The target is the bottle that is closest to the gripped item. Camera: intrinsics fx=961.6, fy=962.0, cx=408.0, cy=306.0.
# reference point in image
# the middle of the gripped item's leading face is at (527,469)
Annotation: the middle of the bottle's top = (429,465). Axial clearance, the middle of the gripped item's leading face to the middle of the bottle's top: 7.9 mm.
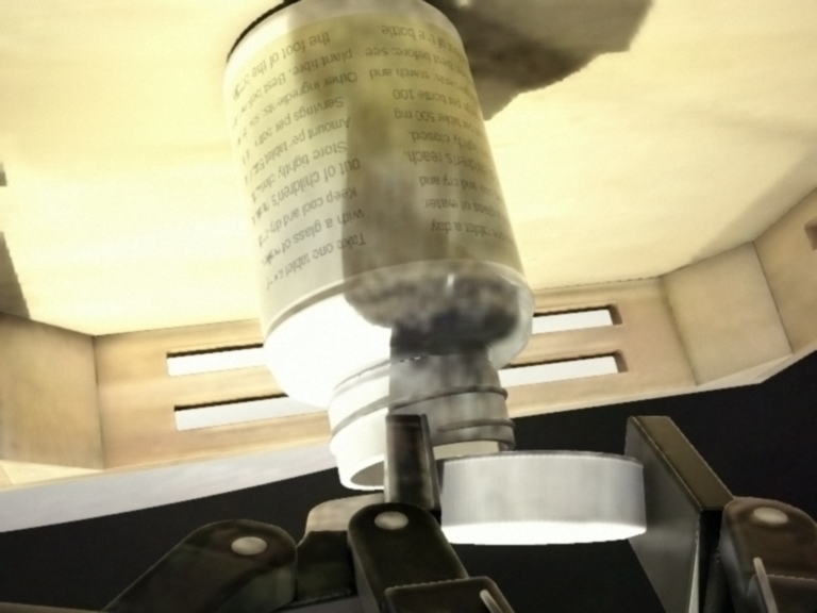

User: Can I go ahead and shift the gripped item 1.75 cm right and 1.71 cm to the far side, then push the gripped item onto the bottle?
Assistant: Not yet. That move goes the wrong way. Swing the gripped item's back end 11.6 degrees right and 2.1 degrees to the near side, pivoting on its leading end. Move the gripped item 1.75 cm left and 1.71 cm to the far side. Then slide it straight on.

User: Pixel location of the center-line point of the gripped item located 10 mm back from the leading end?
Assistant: (529,527)

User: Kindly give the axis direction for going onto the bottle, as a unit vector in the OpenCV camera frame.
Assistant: [-0.20, -0.91, 0.36]

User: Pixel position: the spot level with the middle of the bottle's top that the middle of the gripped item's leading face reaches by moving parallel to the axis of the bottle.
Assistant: (516,426)
